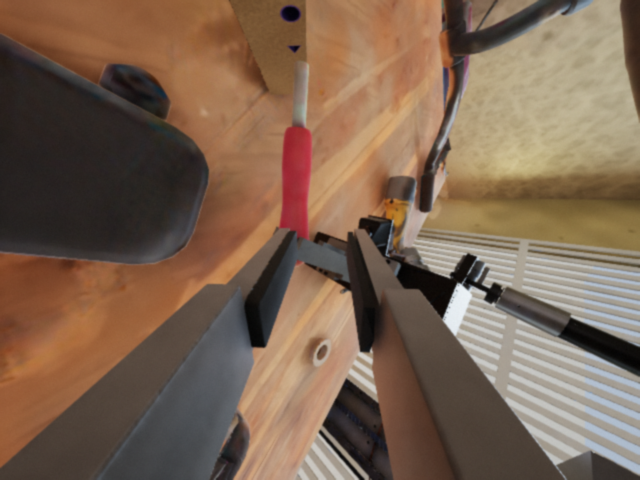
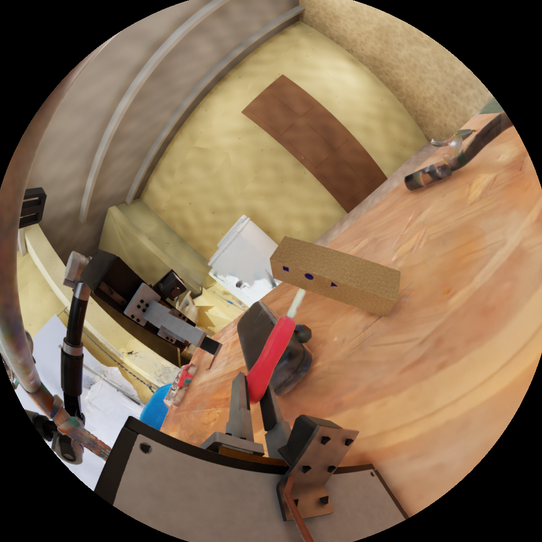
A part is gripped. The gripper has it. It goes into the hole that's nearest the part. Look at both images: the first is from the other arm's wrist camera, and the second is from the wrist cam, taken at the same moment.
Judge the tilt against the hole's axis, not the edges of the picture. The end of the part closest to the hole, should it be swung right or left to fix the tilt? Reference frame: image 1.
It should be swung left.
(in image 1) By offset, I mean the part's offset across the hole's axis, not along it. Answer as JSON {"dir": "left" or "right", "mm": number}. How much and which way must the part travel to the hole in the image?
{"dir": "left", "mm": 3.7}
